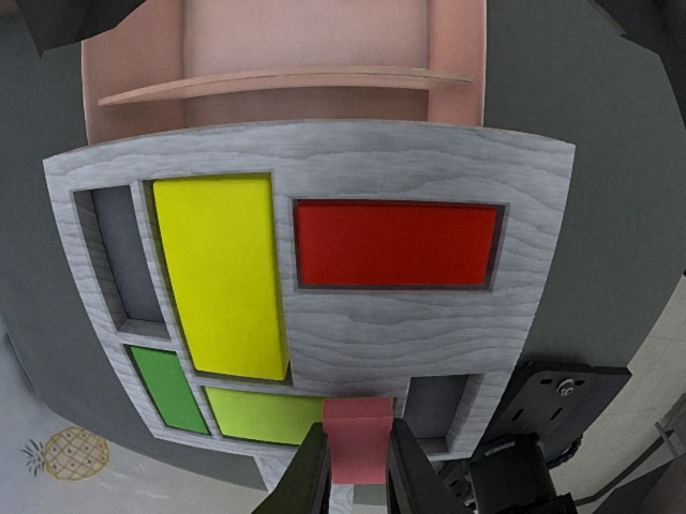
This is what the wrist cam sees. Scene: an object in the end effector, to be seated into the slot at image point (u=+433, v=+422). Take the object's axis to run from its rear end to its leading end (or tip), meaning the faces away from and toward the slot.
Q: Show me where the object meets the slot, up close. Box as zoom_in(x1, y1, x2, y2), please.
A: zoom_in(140, 124, 530, 514)
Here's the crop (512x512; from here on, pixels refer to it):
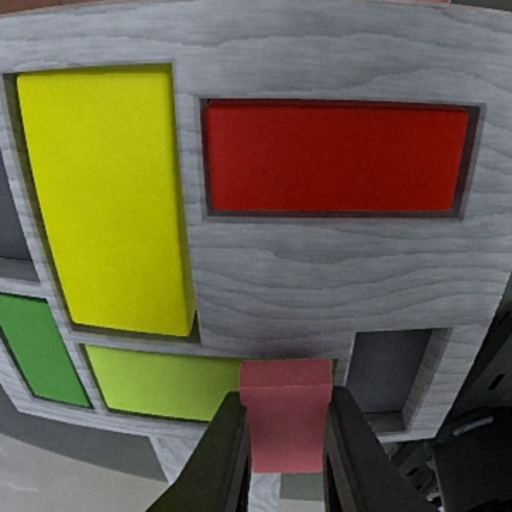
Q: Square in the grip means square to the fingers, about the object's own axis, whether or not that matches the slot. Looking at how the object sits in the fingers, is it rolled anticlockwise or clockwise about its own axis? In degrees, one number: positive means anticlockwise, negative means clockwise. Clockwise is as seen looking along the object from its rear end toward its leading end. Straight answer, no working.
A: 1
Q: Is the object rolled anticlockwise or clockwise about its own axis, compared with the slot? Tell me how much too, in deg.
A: anticlockwise, 3°
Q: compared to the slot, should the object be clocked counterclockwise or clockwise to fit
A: clockwise
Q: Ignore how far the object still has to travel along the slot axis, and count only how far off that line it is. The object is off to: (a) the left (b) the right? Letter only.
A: a
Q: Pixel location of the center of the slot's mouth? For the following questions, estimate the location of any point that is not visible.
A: (386, 392)
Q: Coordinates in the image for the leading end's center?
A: (286, 412)
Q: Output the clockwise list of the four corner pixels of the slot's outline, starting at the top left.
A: (355, 332), (452, 327), (407, 433), (332, 438)
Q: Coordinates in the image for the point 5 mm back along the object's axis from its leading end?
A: (286, 428)
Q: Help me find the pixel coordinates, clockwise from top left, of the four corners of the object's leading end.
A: (239, 358), (330, 356), (321, 449), (253, 451)
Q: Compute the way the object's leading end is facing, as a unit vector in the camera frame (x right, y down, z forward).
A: [0.02, -0.44, 0.90]
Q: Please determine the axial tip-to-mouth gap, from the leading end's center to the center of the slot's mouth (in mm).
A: 3.2 mm
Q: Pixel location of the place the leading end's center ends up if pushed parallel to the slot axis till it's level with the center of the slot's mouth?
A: (286, 401)
